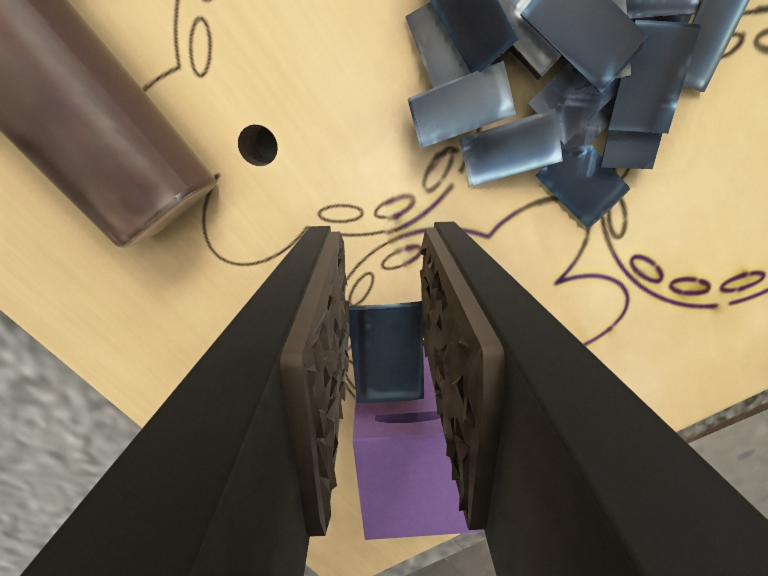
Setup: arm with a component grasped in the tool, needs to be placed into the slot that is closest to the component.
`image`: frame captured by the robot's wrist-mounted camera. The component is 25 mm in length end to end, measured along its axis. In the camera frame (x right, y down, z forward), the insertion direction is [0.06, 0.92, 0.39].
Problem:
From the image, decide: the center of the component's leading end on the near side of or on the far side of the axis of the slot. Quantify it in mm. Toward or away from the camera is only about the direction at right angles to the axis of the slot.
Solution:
near side, 4 mm
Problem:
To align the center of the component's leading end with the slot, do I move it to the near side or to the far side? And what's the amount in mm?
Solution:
far side, 4 mm
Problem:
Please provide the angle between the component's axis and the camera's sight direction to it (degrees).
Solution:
51 degrees
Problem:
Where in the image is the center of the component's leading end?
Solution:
[390, 400]
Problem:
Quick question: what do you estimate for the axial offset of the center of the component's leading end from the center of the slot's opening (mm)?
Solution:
9 mm
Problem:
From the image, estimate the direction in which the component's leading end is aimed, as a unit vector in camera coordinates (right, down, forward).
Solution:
[0.06, 0.92, 0.40]
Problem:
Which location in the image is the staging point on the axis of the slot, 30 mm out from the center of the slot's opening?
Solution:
[405, 309]
